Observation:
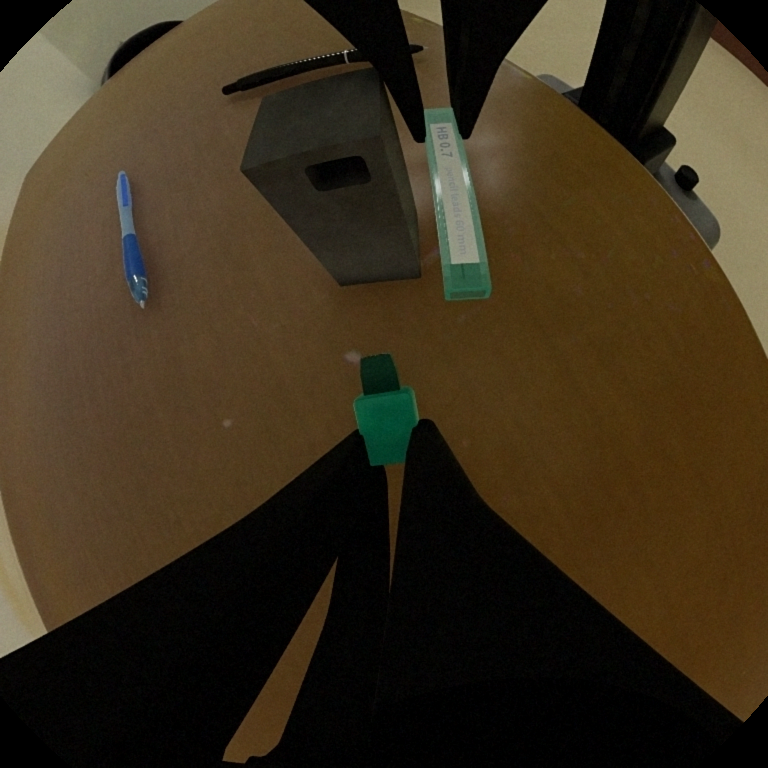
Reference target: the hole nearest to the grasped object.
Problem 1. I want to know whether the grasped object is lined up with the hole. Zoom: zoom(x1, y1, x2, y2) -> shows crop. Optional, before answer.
zoom(50, 90, 520, 560)
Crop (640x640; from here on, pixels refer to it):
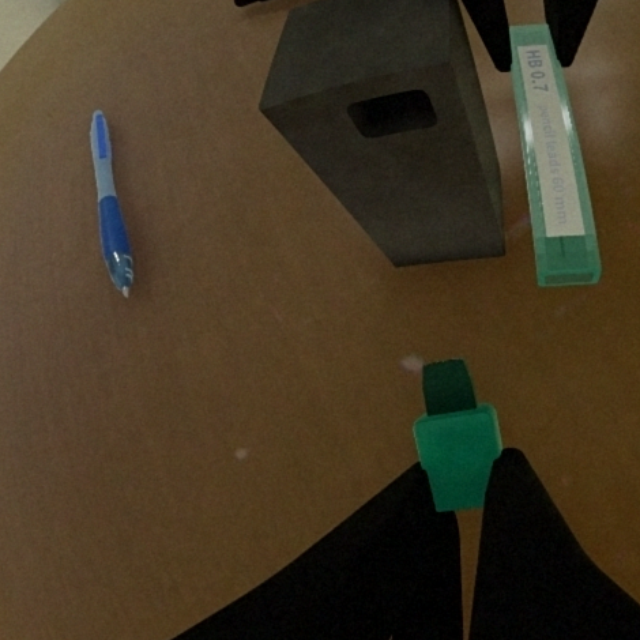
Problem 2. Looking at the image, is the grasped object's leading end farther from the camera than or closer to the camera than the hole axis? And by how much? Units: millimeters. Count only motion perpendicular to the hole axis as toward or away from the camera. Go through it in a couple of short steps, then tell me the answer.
Leading end at (443, 361), hole at (392, 115)
Gap along the axis ≈ 39.6 mm
Pushed straight in, it lands at (442, 121)
Its miss has a component of 5.8 px farther from the camera
Scale that way ≈ 4.04 px/mm
Offset = 5.8 / 4.04 = 1.4 mm
Answer: farther, 1.4 mm
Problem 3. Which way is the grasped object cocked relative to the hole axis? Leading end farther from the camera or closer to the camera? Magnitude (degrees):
closer, 16°
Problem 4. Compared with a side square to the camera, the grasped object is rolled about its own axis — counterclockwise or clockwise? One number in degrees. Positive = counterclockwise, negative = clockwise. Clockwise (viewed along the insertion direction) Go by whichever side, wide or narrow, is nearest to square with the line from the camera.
12
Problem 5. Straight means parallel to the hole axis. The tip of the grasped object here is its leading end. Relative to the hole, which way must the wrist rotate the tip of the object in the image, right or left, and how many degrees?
Right, 12 degrees
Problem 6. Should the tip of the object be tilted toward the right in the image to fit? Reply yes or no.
yes
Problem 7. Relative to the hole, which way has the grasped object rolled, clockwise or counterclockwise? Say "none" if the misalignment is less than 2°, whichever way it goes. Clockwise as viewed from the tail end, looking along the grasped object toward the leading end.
none
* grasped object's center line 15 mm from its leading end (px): (465, 471)
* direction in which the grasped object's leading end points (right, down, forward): [-0.19, -0.97, -0.15]
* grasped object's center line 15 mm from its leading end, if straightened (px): (445, 479)
